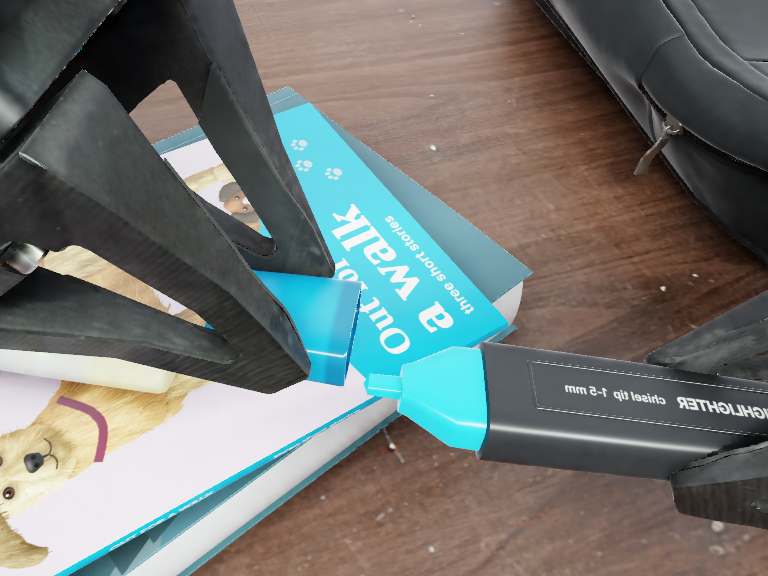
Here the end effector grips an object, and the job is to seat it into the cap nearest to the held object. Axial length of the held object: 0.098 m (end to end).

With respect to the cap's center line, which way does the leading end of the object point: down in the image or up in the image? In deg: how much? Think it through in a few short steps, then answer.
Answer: Leading end at (363, 383)
50 mm back along its center line: (588, 411)
If it were straight, that would be at (595, 417)
The difference has a component of 4.1 px up in the image
At about 4.67 px/mm, that's 4.1 / 4.67 = 0.9 mm
Its rear end leans asin(0.9 / 50) = 1° that way, so its leading end points down in the image
Final answer: down, 1°
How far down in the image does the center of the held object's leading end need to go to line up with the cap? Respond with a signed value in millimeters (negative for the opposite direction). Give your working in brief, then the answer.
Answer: Leading end at (363, 383), cap at (353, 332)
Gap along the axis ≈ 4.5 mm
Pushed straight in, it lands at (342, 380)
Its miss has a component of 48.8 px down in the image
Scale that way ≈ 4.48 px/mm
Offset = 48.8 / 4.48 = 10.9 mm
Final answer: -10.9
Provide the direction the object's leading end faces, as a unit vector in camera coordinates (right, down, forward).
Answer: [-0.99, -0.13, -0.07]
